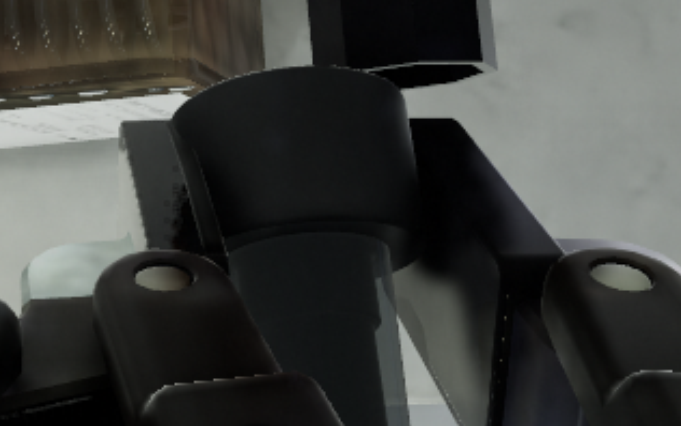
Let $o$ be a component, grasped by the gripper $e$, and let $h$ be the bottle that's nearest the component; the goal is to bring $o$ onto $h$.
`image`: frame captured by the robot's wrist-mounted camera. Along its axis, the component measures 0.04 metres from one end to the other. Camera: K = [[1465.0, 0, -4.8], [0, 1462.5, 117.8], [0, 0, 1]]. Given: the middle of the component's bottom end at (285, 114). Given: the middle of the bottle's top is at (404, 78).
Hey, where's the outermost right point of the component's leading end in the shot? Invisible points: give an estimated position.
(405, 98)
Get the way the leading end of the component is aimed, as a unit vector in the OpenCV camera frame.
[-0.03, -0.91, 0.41]
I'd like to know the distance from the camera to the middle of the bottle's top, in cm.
17.8 cm
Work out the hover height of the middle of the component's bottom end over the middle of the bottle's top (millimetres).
5
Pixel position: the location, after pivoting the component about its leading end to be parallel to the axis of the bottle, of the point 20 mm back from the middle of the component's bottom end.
(301, 293)
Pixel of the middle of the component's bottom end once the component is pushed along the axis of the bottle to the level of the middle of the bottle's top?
(281, 74)
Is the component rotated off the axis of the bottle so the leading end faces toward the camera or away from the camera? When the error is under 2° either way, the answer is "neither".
Away
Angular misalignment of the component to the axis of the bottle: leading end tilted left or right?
Left
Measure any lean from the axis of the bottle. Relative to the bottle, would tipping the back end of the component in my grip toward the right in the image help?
No
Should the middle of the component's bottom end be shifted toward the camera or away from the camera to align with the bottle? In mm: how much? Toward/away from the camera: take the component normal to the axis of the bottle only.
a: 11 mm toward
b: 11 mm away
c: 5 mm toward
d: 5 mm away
b
